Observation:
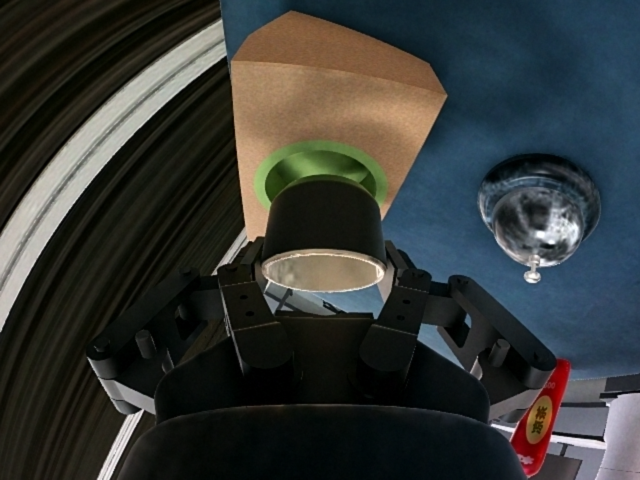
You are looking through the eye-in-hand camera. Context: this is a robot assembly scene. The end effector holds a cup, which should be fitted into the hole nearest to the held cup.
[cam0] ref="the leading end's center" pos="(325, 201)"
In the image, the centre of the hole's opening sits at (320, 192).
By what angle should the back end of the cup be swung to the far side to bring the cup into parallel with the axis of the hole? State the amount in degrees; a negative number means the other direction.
-6
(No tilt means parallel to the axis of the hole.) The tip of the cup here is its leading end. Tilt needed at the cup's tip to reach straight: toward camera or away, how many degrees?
Away, 6°
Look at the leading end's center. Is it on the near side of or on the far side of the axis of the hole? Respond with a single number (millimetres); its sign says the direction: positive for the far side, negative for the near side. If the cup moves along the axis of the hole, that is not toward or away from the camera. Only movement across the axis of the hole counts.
-0.6
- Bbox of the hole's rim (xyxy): [264, 150, 376, 223]
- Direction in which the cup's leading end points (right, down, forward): [0.03, -0.90, 0.43]
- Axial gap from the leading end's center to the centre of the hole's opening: 6.6 mm
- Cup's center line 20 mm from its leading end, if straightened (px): (324, 233)
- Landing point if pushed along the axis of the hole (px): (325, 191)
